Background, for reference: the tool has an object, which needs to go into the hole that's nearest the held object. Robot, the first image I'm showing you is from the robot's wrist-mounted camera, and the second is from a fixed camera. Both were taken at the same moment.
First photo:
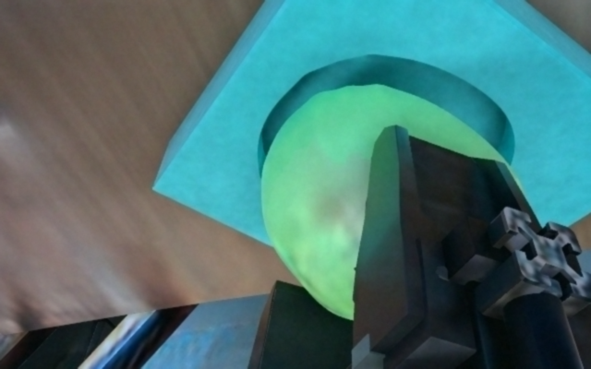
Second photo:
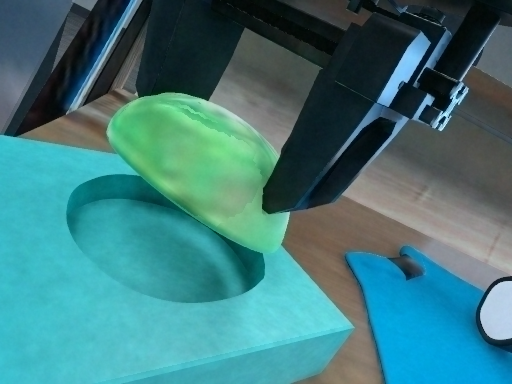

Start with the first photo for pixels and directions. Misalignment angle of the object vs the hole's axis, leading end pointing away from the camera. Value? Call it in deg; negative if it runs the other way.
10
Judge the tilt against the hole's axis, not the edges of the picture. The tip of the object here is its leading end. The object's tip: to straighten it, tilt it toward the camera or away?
Toward, by 10°.
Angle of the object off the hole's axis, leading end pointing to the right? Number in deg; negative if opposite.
18
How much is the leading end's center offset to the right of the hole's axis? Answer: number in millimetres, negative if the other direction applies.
0.9
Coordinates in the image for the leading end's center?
(388,199)
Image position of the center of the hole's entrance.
(381,162)
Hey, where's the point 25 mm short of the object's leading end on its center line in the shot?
(356,264)
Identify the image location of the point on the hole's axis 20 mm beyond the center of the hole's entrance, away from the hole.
(385,216)
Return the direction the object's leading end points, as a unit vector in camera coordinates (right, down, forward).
[0.40, -0.55, 0.74]
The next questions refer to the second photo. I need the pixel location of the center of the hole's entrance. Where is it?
(172,229)
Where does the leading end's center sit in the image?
(189,194)
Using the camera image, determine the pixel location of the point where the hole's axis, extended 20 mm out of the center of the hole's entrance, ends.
(197,178)
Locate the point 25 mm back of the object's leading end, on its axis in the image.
(238,130)
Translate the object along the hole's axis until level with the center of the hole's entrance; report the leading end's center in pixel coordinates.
(172,231)
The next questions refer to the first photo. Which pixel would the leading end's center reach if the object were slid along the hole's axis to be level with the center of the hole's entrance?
(385,161)
